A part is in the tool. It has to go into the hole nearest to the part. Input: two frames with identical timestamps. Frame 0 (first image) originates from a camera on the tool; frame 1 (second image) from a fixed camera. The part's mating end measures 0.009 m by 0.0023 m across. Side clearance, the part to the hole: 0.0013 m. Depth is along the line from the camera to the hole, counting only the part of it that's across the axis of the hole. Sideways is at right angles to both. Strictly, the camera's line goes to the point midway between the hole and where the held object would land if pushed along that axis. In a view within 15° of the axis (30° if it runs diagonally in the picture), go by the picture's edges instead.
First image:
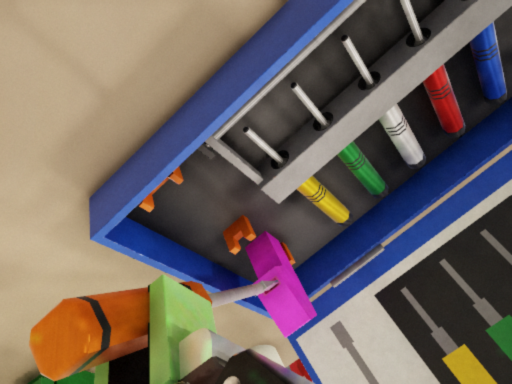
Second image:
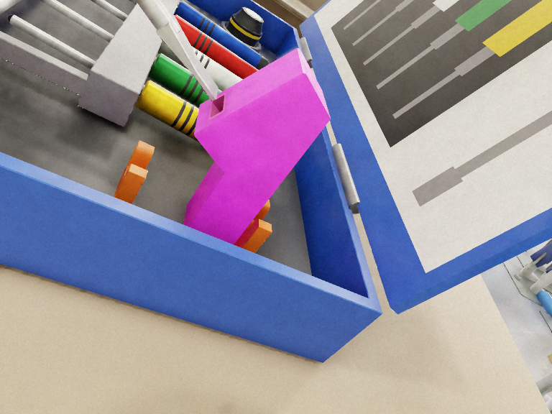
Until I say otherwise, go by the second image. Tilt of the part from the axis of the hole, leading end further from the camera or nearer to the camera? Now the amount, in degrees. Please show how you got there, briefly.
Leading end at (215, 95)
20 mm back along its center line: (177, 41)
If it were straight, that would be at (177, 41)
The difference has a component of 0.2 px further from the camera
At about 0.68 px/mm, that's 0.2 / 0.68 = 0.3 mm
Its rear end leans asin(0.3 / 20) = 1° that way, so its leading end points nearer to the camera
Answer: nearer, 1°

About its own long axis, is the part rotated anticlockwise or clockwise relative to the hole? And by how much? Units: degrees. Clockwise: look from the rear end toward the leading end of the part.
0°

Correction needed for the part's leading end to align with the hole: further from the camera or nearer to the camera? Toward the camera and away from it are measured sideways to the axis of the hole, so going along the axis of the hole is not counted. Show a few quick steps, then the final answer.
The second image: leading end at (215, 95), hole at (217, 105)
The first image: leading end at (272, 284), hole at (270, 286)
Let g be the gap along the axis, d the offset away from the second image's camera, and s the offset to the right in the second image
s ≈ 1.5 mm
In the second image it looks 3.1 mm out along the axis: 0.94 g + 0.34 d = 3.1
In the first image it looks -1.8 mm out along the axis: 0.35 g - 0.74 d - 0.58 s = -1.8
Solving: g = 2.4 mm, d = 2.4 mm
Answer: nearer

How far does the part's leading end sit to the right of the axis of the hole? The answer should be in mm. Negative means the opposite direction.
1.5

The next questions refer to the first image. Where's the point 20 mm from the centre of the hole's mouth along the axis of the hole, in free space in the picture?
(258, 289)

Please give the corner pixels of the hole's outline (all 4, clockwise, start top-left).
(261, 288), (274, 277), (279, 284), (265, 294)

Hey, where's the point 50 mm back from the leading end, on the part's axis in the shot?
(241, 292)

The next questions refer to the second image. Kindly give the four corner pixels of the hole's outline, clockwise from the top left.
(212, 101), (224, 94), (222, 110), (210, 117)

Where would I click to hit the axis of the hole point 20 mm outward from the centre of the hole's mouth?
(179, 52)

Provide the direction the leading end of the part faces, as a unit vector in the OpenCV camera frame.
[0.50, 0.67, 0.56]

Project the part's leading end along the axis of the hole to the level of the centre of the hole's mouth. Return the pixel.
(219, 101)

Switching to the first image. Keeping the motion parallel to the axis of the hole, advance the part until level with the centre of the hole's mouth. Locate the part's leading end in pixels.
(274, 284)

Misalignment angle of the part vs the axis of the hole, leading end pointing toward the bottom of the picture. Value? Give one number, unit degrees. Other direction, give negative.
0
